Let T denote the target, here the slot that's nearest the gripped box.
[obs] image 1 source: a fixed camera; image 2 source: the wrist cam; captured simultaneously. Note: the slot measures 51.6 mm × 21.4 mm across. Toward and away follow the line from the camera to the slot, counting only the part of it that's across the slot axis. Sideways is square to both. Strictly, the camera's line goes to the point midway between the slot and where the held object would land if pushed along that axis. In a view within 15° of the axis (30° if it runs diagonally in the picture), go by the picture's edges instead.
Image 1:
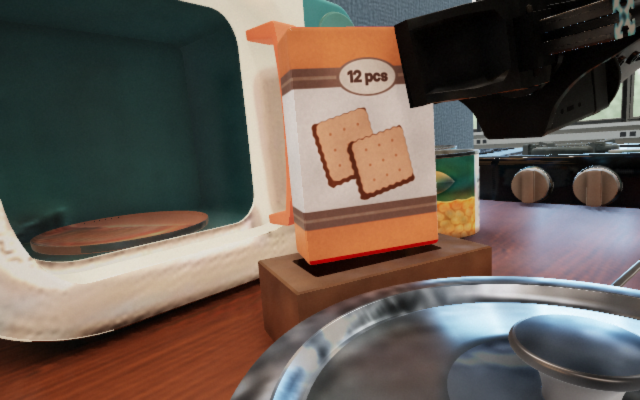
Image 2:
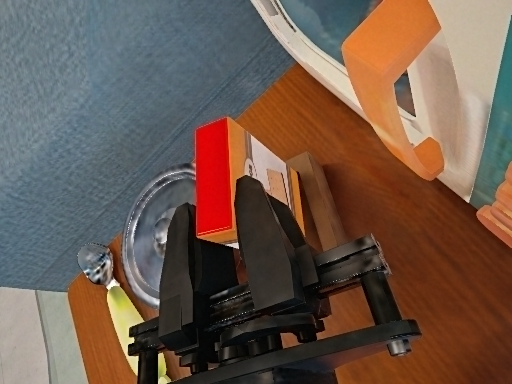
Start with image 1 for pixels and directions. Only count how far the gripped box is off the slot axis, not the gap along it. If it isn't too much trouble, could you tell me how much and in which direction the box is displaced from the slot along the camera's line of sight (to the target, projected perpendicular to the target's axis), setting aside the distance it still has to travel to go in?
2 mm toward the camera

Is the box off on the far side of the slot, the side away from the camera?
No
